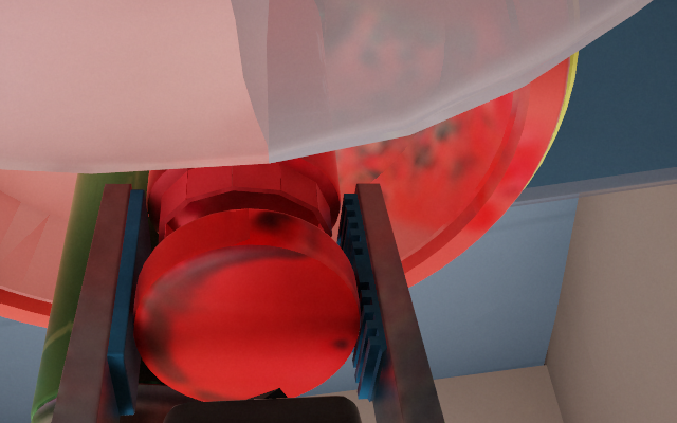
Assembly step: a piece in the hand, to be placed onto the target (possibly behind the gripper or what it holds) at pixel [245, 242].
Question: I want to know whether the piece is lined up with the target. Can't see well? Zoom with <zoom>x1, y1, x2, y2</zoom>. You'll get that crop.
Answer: <zoom>90, 83, 430, 423</zoom>
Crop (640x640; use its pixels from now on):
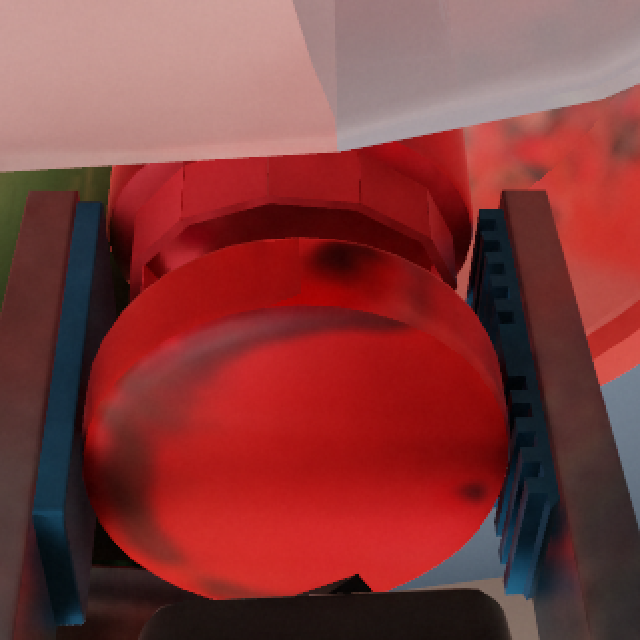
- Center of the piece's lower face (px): [298, 399]
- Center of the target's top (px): [293, 301]
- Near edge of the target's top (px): [293, 195]
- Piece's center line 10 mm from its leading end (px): [300, 460]
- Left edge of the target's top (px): [127, 302]
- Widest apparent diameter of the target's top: 325 px
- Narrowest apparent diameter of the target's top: 191 px
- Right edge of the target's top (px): [454, 299]
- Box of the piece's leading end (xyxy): [88, 233, 500, 538]
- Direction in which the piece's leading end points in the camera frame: [-0.12, -0.58, 0.81]
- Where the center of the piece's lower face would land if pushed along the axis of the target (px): [298, 283]
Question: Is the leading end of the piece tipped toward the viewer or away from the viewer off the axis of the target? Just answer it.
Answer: Away
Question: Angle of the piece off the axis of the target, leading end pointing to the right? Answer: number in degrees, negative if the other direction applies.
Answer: -1
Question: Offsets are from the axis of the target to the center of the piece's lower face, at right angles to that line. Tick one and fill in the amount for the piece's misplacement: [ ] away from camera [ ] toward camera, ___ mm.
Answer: Toward camera, 3.7 mm
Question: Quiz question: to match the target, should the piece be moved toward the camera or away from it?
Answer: Away from it
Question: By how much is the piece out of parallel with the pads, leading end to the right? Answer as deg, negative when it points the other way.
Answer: 1
